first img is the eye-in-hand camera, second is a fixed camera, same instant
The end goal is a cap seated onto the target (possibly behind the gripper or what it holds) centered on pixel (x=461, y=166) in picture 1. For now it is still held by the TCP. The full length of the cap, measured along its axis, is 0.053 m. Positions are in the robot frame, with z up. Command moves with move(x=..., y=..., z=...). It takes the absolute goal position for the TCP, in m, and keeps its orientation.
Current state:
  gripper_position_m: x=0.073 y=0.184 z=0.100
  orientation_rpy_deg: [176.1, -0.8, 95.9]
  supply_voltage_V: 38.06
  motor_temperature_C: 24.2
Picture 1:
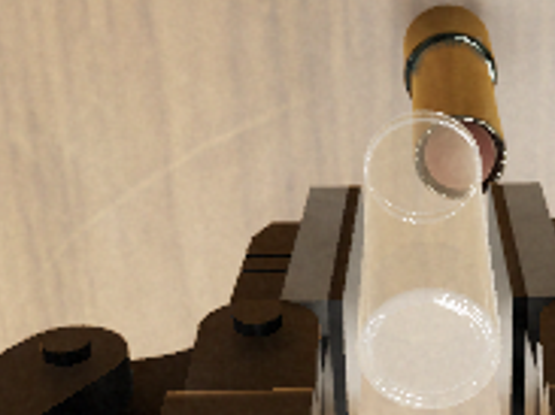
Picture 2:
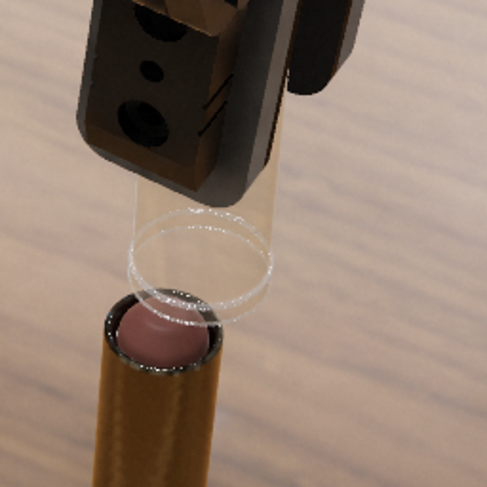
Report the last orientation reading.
[176.1, -0.8, 95.9]

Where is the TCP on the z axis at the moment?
0.100 m
